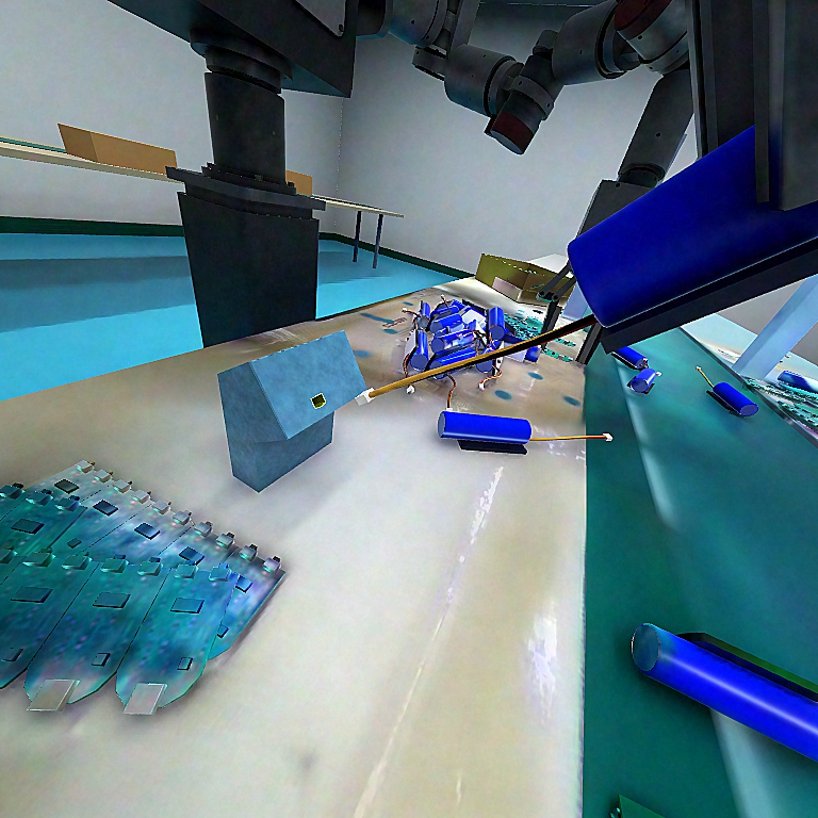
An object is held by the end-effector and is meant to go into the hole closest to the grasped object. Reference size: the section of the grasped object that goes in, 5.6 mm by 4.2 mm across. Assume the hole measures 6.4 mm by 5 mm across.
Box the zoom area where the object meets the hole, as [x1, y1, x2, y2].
[190, 260, 430, 500]
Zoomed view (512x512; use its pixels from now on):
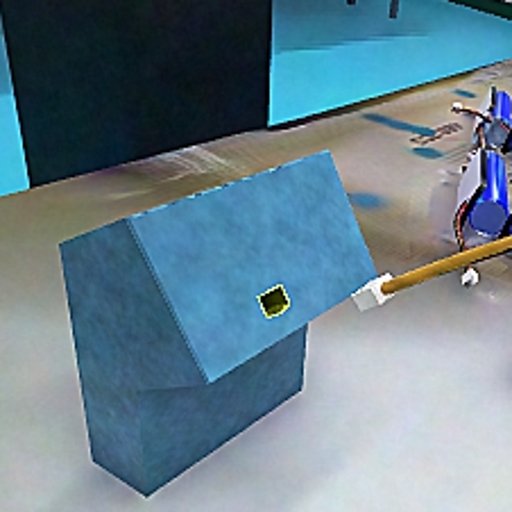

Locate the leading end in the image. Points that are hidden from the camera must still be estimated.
(366, 297)

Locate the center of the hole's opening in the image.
(274, 302)

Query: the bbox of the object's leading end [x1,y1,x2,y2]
[350, 281, 380, 313]

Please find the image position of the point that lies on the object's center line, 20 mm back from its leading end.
(443, 255)

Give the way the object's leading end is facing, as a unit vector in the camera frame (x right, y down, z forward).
[-0.70, 0.30, 0.65]

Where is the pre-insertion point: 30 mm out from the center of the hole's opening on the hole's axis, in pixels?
(375, 282)

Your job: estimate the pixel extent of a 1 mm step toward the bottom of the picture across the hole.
4.7

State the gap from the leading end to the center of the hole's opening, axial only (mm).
34

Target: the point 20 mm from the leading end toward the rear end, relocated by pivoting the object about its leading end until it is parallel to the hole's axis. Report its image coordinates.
(456, 281)

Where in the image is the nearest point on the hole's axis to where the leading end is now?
(393, 279)

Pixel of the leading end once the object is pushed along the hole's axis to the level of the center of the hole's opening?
(246, 318)

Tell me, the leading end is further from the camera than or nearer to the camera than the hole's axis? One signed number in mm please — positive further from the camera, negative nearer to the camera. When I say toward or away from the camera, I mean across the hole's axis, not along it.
-8

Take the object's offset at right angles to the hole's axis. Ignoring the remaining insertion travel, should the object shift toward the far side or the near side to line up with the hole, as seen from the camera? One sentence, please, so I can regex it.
It should shift toward the far side.

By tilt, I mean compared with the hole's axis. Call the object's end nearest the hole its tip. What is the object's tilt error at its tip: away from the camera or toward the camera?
The tip is off by 4° away from the camera.

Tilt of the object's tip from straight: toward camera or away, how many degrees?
Away, 4°

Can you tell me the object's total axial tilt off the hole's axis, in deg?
13
